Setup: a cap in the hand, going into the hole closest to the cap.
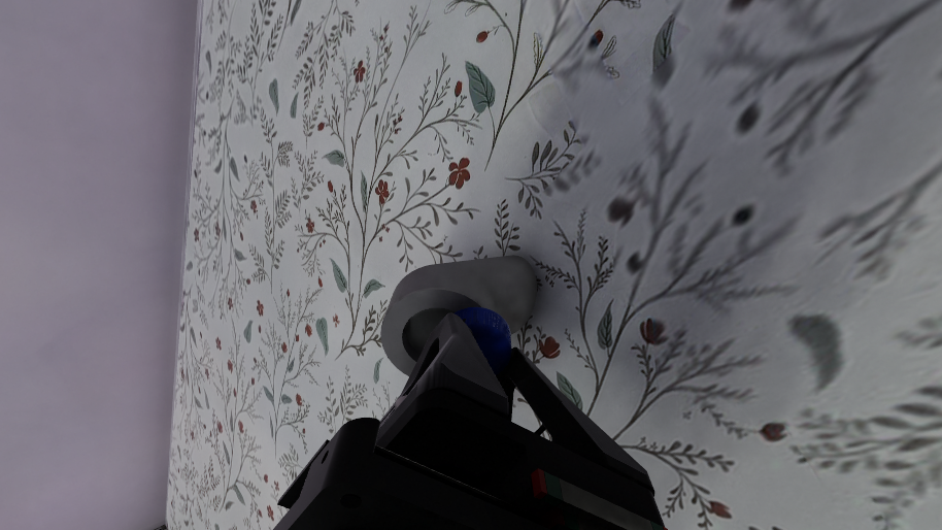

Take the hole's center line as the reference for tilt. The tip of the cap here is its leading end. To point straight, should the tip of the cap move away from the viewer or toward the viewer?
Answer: away
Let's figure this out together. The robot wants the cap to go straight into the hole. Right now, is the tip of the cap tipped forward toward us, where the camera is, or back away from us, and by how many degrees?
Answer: Forward toward us, 4 degrees.
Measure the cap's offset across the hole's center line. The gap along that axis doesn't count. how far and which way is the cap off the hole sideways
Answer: 15.7 mm right
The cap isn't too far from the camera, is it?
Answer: No, it isn't.
